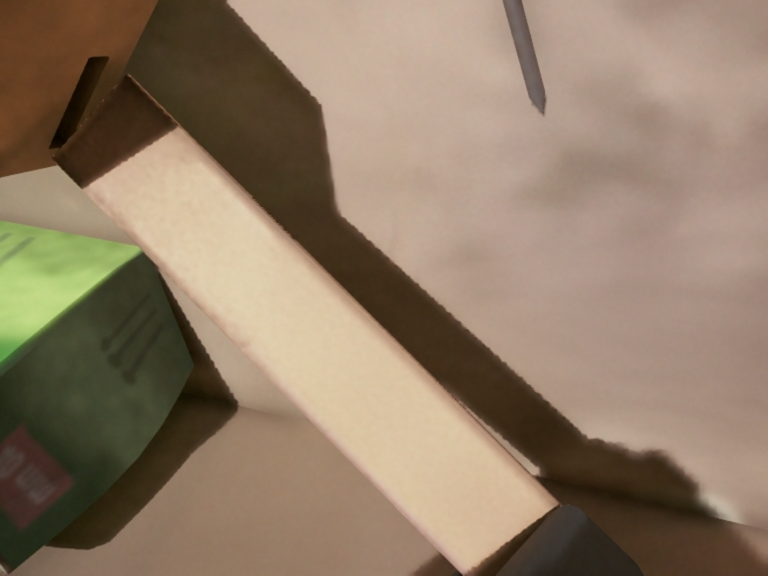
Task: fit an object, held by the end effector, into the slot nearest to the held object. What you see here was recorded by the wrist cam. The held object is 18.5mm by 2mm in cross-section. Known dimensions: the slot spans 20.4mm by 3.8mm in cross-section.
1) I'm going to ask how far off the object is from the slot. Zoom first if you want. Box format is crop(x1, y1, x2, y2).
crop(0, 50, 460, 510)
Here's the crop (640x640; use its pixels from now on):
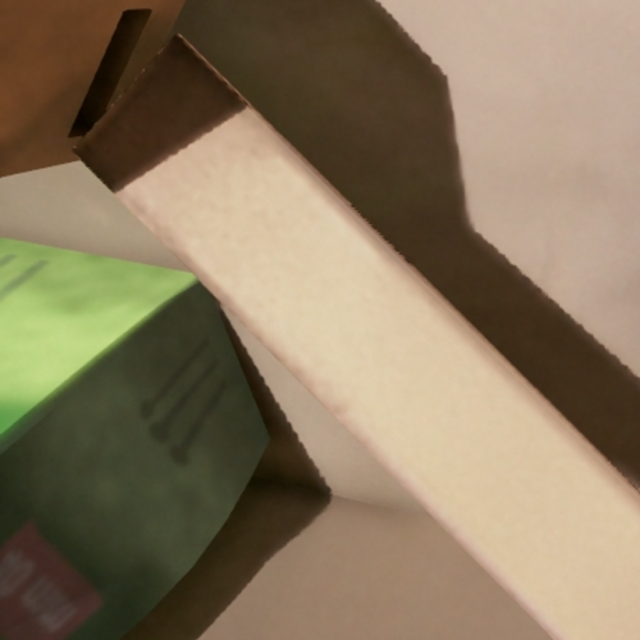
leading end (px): [127, 94]
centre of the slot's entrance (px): [108, 76]
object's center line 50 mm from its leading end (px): [430, 398]
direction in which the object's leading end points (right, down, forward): [-0.71, -0.70, 0.04]
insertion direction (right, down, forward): [-0.66, -0.75, -0.01]
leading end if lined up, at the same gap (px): [125, 96]
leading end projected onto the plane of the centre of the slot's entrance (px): [109, 74]
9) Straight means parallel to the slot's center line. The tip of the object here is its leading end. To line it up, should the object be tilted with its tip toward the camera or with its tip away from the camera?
Tilt it 4° with its tip toward the camera.
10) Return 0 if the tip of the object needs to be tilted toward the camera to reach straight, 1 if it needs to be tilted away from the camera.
0
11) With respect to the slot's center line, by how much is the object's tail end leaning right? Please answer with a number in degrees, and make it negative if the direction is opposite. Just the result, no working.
3
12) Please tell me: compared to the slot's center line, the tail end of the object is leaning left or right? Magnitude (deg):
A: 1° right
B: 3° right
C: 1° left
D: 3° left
B
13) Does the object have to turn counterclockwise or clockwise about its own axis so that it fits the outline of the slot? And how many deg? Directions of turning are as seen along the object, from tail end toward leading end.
counterclockwise, 29°
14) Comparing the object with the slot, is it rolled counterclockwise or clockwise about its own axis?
clockwise
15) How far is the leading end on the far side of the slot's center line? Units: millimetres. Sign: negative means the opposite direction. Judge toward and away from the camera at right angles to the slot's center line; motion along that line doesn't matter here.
-0.2
